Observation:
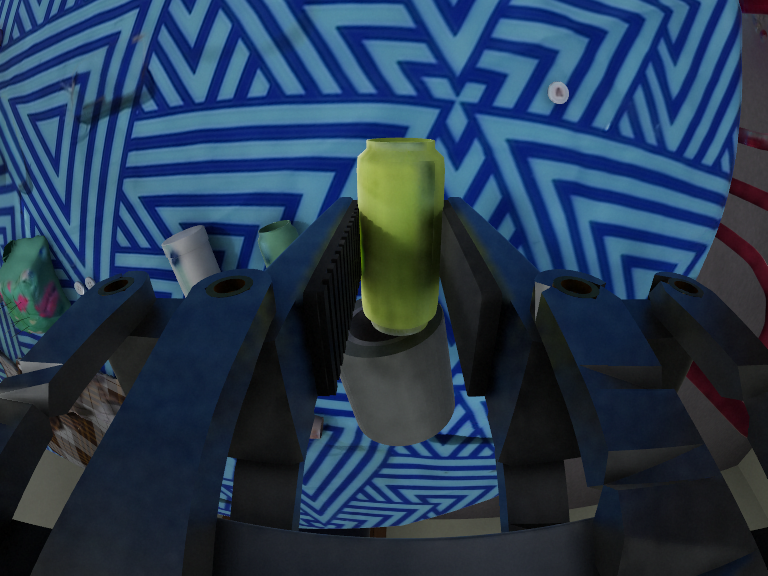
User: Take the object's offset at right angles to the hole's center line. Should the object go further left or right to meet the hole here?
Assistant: left
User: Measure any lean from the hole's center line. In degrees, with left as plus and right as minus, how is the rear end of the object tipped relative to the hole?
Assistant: -11°
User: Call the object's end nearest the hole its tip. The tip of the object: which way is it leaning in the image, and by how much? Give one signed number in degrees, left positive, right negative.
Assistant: 11°
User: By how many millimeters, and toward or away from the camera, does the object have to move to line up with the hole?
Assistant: 6.5 mm away from the camera.
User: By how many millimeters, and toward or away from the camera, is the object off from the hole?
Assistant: 6.5 mm toward the camera.
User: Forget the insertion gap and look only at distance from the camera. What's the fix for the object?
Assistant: Move it away from the camera.
